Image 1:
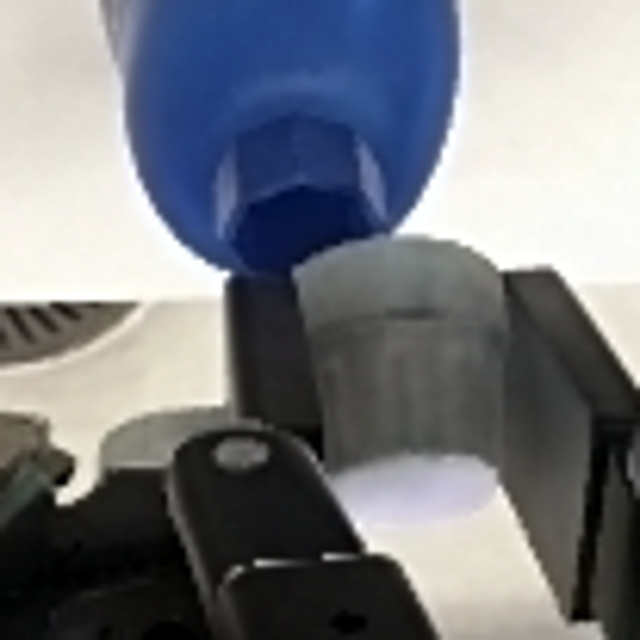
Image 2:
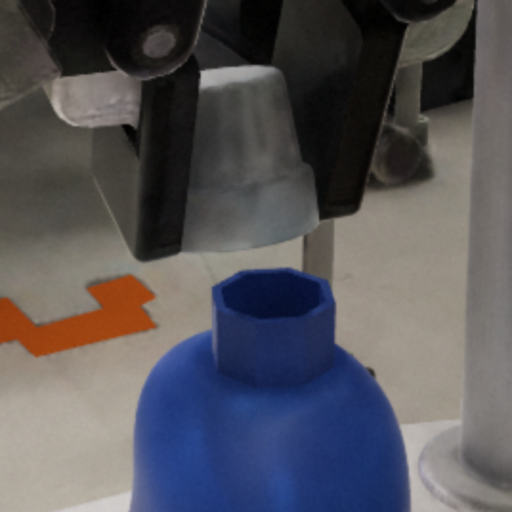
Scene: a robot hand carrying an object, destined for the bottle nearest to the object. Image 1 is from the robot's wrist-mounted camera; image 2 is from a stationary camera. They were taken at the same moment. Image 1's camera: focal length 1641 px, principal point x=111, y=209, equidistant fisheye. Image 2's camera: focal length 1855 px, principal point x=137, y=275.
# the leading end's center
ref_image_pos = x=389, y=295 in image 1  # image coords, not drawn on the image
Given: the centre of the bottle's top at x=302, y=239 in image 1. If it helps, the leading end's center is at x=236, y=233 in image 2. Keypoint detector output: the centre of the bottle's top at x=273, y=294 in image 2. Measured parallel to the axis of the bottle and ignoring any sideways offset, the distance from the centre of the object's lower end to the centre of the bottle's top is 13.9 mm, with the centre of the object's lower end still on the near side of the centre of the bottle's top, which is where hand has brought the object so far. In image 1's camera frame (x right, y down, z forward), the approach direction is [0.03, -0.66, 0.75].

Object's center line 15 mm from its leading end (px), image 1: x=402, y=419
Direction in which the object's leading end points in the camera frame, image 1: [-0.01, -0.83, 0.56]
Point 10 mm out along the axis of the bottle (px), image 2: x=274, y=235
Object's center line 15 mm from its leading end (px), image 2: x=223, y=134
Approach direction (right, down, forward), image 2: [0.02, 0.89, 0.45]
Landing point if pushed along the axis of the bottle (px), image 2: x=236, y=317
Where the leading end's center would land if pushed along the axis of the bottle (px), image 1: x=377, y=209
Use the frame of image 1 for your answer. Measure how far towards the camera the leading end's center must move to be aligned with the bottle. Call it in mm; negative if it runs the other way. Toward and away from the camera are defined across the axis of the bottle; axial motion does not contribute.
-3.3
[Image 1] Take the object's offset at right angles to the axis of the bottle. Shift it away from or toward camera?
Away
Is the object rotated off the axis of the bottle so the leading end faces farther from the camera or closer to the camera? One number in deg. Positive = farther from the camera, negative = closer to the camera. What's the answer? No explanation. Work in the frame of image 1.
-15
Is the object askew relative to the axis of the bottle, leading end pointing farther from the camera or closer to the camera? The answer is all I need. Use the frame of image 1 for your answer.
Closer
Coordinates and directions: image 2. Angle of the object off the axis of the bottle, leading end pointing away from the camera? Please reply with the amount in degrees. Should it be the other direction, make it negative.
-13
